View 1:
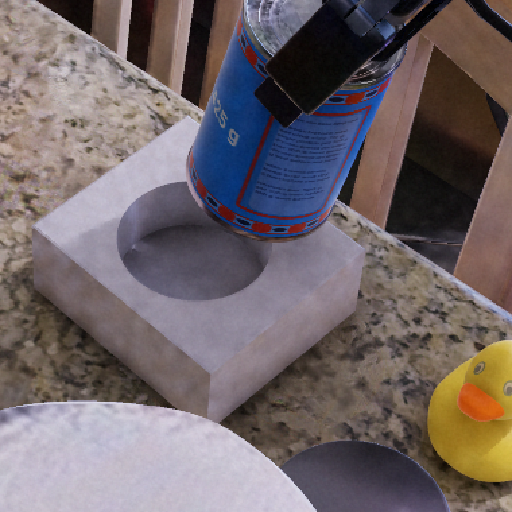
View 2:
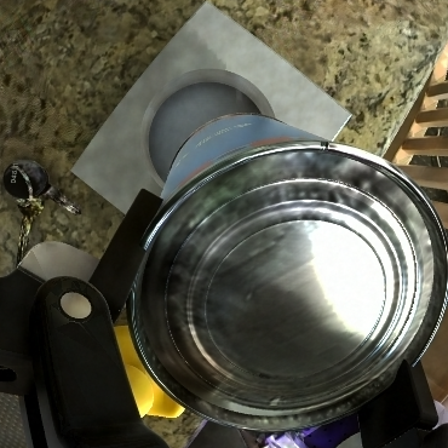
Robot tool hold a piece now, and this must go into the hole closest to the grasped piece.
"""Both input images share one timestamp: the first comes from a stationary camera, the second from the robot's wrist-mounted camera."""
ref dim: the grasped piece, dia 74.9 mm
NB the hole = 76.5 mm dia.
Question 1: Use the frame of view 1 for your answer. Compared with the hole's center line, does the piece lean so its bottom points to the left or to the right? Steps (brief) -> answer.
Bottom at [260, 181]
30 mm back along its center line: [277, 141]
If it were straight, that would be at [265, 139]
The difference has a component of 12.2 px to the right
At about 2.12 px/mm, that's 12.2 / 2.12 = 5.8 mm
Its top leans asin(5.8 / 30) = 11° that way, so its bottom points to the left
So: Left
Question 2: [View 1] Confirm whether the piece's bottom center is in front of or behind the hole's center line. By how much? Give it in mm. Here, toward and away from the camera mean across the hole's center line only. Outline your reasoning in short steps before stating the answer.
Bottom at [260, 181], hole at [194, 239]
Gap along the axis ≈ 30.3 mm
Pushed straight in, it lands at [256, 221]
Its miss has a component of 23.2 px away from the viewer
Scale that way ≈ 1.55 px/mm
Offset = 23.2 / 1.55 = 15.0 mm
So: Behind, 15.0 mm
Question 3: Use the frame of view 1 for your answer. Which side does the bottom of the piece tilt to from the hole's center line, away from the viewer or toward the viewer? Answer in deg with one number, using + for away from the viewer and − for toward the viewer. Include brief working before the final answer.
Bottom at [260, 181]
30 mm back along its center line: [277, 141]
If it were straight, that would be at [265, 139]
The difference has a component of 0.4 px toward the viewer
At about 1.56 px/mm, that's 0.4 / 1.56 = 0.3 mm
Its top leans asin(0.3 / 30) = 1° that way, so its bottom points away from the viewer
So: 1
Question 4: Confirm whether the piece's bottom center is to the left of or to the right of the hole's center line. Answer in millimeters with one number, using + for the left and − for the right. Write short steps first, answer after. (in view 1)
Bottom at [260, 181], hole at [194, 239]
Gap along the axis ≈ 30.3 mm
Pushed straight in, it lands at [256, 221]
Its miss has a component of 60.4 px to the right
Scale that way ≈ 2.03 px/mm
Offset = 60.4 / 2.03 = 29.8 mm
So: -29.8
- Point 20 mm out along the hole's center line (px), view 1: [196, 213]
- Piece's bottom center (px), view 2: [245, 192]
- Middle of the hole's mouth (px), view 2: [209, 136]
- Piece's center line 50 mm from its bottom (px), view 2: [260, 225]
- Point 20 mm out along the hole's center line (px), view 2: [210, 132]
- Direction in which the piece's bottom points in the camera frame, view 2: [-0.19, -0.21, 0.96]
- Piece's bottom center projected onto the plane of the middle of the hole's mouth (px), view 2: [239, 189]
